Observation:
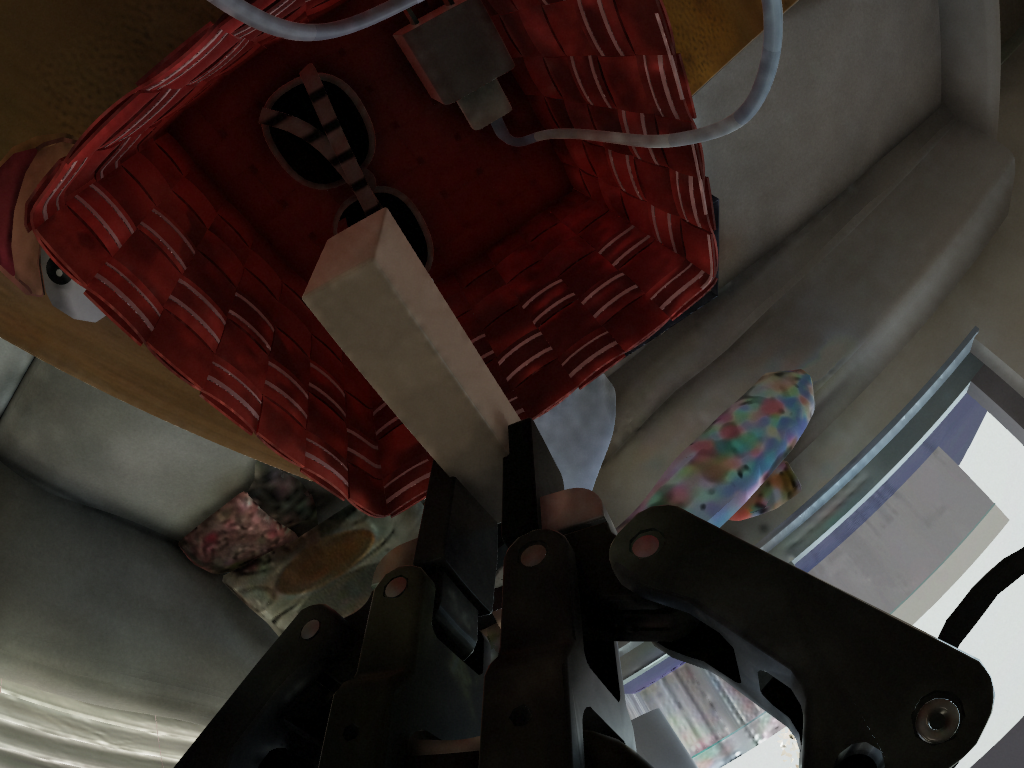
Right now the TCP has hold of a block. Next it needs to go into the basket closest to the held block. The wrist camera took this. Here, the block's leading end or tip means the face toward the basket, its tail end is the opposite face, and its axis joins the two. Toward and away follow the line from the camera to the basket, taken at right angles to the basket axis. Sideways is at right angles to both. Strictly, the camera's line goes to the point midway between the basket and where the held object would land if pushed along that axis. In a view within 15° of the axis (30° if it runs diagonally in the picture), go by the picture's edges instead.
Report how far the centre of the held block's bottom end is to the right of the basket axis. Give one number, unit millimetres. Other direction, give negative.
-13.8
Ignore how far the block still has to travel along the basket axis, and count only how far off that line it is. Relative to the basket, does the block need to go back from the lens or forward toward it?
Forward toward the lens, 23.9 mm.
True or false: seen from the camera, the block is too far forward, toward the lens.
False
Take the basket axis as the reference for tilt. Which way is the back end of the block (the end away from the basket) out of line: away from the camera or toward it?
Toward it
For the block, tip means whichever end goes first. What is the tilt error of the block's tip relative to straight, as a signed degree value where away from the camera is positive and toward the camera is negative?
+6°
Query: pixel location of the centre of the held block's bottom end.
(442, 351)
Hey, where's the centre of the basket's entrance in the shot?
(441, 229)
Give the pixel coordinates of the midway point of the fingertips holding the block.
(501, 466)
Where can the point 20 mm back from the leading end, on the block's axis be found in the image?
(444, 408)
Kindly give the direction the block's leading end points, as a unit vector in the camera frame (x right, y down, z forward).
[-0.12, -0.63, 0.76]
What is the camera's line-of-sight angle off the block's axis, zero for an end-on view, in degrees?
36 degrees
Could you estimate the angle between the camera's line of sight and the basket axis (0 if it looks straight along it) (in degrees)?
26 degrees
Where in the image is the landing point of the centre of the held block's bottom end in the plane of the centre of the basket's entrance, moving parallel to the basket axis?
(433, 333)
